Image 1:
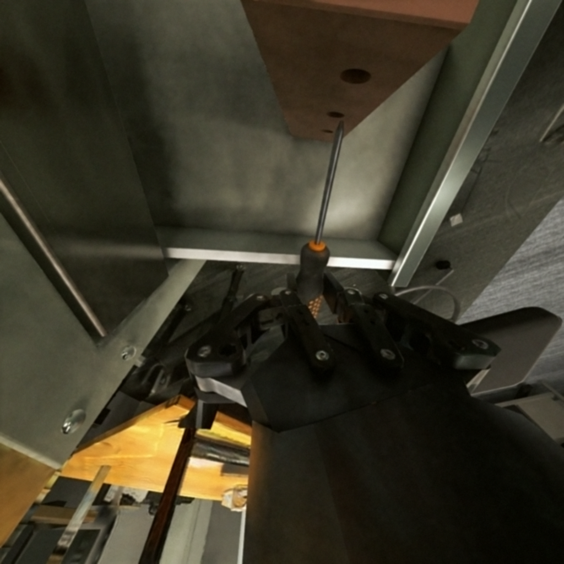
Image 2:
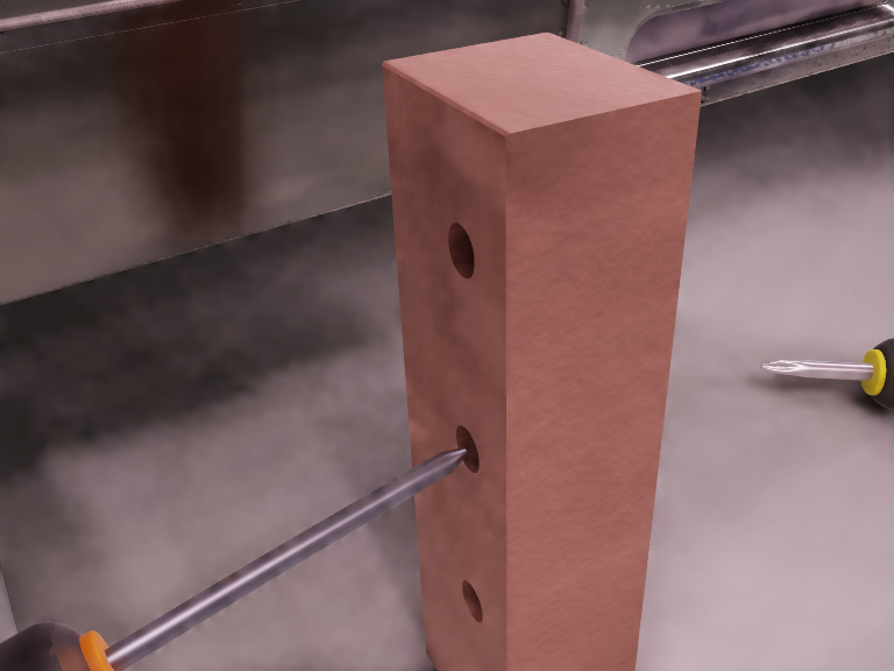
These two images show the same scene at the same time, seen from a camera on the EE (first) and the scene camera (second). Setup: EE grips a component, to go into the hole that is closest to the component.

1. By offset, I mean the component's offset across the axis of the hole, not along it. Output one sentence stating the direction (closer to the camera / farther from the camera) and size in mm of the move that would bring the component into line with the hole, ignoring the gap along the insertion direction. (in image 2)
Move it 4.7 mm farther from the camera.
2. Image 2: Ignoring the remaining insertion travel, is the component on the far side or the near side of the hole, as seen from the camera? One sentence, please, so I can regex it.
It is on the near side.
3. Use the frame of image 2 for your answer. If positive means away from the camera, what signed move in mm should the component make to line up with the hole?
+4.7 mm
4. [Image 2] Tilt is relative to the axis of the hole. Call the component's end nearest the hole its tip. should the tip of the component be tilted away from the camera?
yes
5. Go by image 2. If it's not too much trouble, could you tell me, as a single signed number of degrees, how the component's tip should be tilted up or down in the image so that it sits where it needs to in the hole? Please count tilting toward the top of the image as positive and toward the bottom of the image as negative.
-10°
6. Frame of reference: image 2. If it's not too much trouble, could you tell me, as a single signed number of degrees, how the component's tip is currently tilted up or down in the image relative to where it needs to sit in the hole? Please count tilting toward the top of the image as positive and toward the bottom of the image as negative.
+10°
